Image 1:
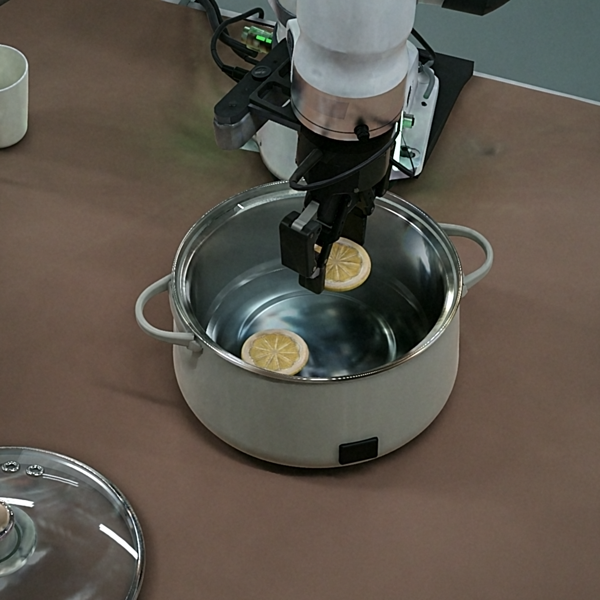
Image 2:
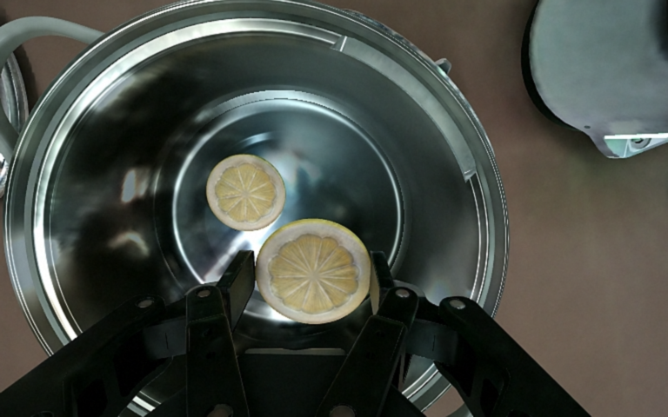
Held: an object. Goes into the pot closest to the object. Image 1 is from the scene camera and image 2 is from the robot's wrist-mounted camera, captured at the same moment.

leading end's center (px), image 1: [335, 265]
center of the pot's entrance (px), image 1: [316, 282]
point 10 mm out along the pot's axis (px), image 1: [317, 274]
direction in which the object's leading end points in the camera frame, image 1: [-0.06, 0.65, 0.75]
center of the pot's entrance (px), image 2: [269, 263]
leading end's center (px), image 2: [314, 271]
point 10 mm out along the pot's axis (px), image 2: [266, 271]
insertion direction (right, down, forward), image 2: [-0.04, -0.23, 0.97]
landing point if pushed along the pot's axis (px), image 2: [314, 269]
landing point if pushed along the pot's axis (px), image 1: [335, 268]
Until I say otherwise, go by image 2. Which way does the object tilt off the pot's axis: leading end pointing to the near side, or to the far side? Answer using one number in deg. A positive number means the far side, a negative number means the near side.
-5
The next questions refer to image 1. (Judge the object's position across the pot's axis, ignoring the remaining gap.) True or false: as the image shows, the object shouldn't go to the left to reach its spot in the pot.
False
